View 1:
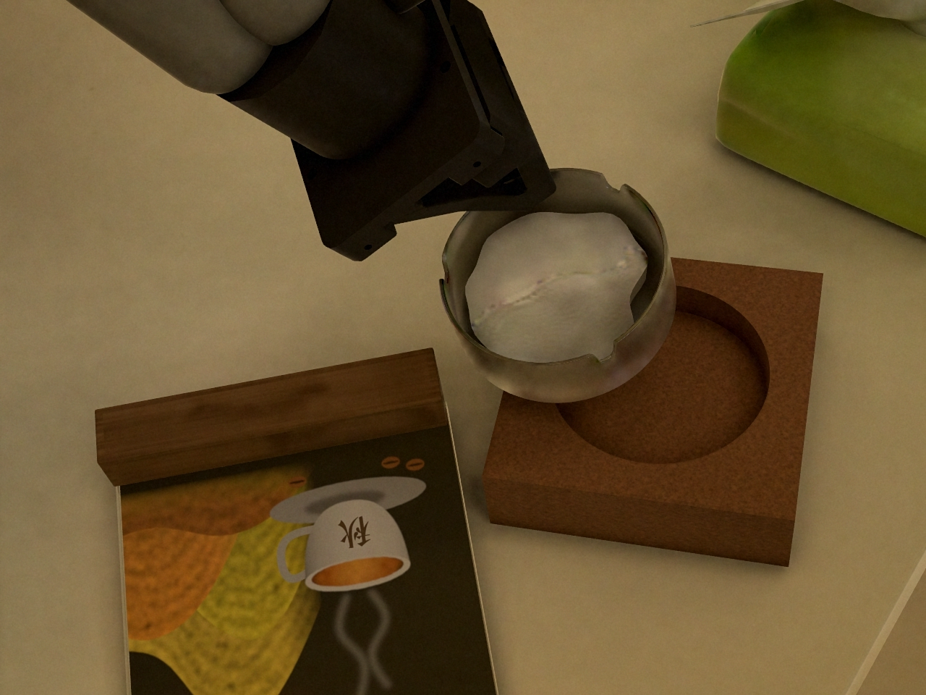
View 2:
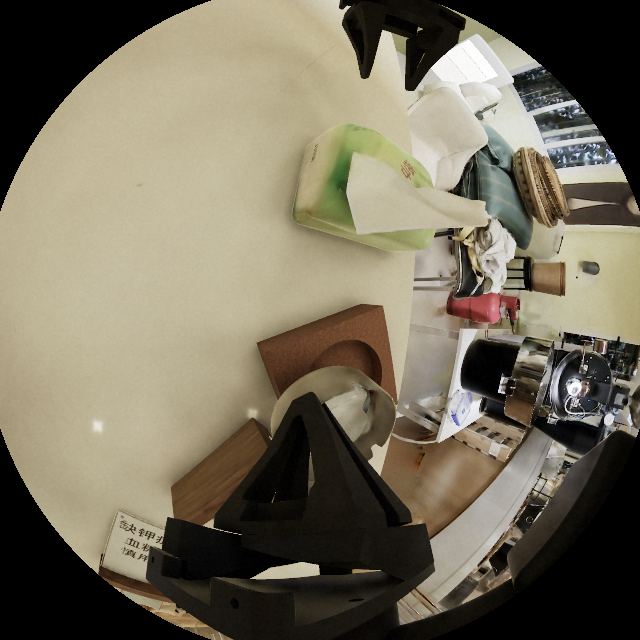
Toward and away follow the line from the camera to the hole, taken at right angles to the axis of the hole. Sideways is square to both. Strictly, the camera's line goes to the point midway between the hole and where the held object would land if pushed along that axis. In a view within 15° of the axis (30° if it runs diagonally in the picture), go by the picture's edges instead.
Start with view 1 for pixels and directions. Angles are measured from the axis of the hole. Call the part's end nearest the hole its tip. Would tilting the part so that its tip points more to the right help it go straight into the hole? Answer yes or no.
no

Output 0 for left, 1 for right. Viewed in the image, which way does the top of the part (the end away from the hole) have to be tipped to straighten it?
1

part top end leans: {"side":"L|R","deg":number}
{"side":"L","deg":7}

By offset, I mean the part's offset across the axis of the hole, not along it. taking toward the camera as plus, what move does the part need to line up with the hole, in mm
+11 mm

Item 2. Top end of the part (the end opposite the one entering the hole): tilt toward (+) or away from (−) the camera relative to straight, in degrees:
7°

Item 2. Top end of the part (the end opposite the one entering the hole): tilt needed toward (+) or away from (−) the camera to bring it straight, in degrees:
-7°

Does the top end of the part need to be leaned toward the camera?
No

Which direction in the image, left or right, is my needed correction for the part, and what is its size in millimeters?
Right, 33 mm
